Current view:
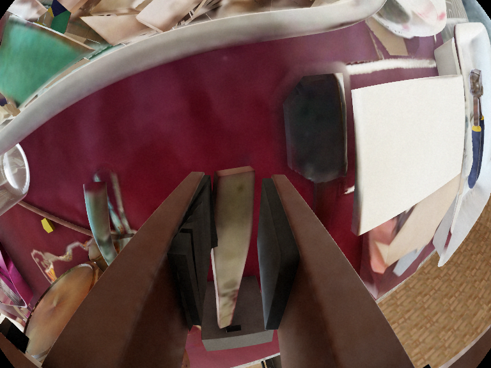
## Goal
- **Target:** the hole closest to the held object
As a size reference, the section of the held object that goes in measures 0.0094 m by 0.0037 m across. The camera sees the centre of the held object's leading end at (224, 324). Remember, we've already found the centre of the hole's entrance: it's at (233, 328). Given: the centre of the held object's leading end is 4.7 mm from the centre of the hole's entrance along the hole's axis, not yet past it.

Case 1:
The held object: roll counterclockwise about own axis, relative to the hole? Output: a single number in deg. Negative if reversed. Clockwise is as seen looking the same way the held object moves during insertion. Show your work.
Across its leading end, its midline runs from (218, 326) to (230, 322)
Matched to the hole, that would run from (218, 325) to (230, 324)
So it's rolled about 17° counterclockwise
=> 17
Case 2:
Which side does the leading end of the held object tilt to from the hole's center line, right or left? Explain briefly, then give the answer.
Leading end at (224, 324)
50 mm back along its center line: (226, 289)
If it were straight, that would be at (215, 278)
The difference has a component of 9.4 px right
At about 1.91 px/mm, that's 9.4 / 1.91 = 4.9 mm
Its back end leans asin(4.9 / 50) = 6° that way, so its leading end points left
=> Left
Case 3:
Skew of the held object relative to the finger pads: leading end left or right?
Left
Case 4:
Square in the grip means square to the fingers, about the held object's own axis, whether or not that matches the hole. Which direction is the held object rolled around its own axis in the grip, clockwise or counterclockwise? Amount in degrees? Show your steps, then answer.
Across its leading end, its midline runs from (218, 326) to (230, 322)
Square in the fingers, that would run from (218, 324) to (230, 325)
So it's rolled about 27° counterclockwise
=> Counterclockwise, 27 degrees
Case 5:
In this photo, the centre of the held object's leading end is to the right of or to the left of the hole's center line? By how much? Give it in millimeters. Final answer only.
Left, 5.7 mm
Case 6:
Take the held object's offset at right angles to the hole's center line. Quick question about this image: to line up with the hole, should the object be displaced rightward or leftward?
It should be displaced rightward.
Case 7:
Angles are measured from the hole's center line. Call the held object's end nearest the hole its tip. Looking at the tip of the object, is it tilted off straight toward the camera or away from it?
Away
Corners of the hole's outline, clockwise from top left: (225, 326), (240, 324), (241, 330), (226, 332)
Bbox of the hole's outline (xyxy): [225, 324, 241, 332]
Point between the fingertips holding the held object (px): (236, 211)
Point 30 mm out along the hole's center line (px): (230, 305)
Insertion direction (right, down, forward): [0.03, 0.94, 0.35]
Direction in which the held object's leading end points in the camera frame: [-0.10, 0.88, 0.47]
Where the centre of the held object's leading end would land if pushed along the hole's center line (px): (225, 327)
